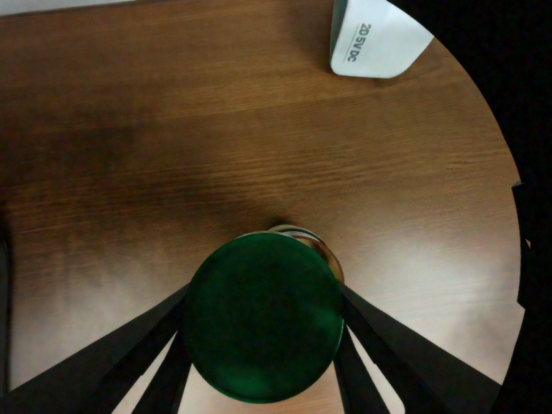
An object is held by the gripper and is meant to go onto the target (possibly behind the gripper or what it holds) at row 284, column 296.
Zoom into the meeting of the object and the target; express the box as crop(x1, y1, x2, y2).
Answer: crop(180, 154, 440, 414)
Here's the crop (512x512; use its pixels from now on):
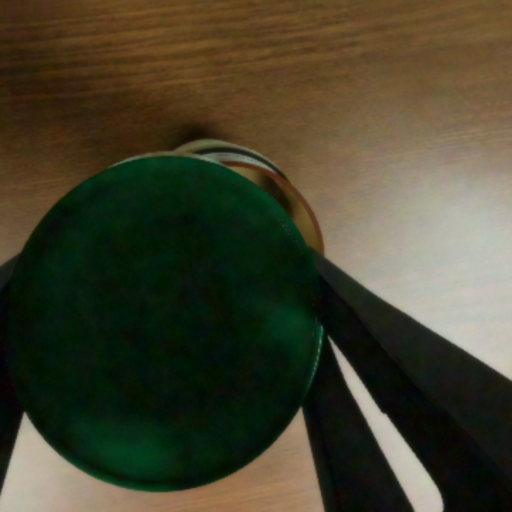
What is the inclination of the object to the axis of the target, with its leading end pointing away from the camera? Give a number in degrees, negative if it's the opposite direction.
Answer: 1
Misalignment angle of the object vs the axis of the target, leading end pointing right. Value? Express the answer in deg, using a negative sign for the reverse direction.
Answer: -1
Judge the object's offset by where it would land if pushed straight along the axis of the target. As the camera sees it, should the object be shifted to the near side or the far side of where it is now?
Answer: the far side
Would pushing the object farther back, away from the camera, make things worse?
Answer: No
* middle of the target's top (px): (230, 257)
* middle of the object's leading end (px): (169, 274)
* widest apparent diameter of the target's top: 198 px
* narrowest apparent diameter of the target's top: 191 px
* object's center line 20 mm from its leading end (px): (166, 318)
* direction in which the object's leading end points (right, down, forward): [-0.04, 0.08, 1.00]
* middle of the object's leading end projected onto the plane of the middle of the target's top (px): (170, 257)
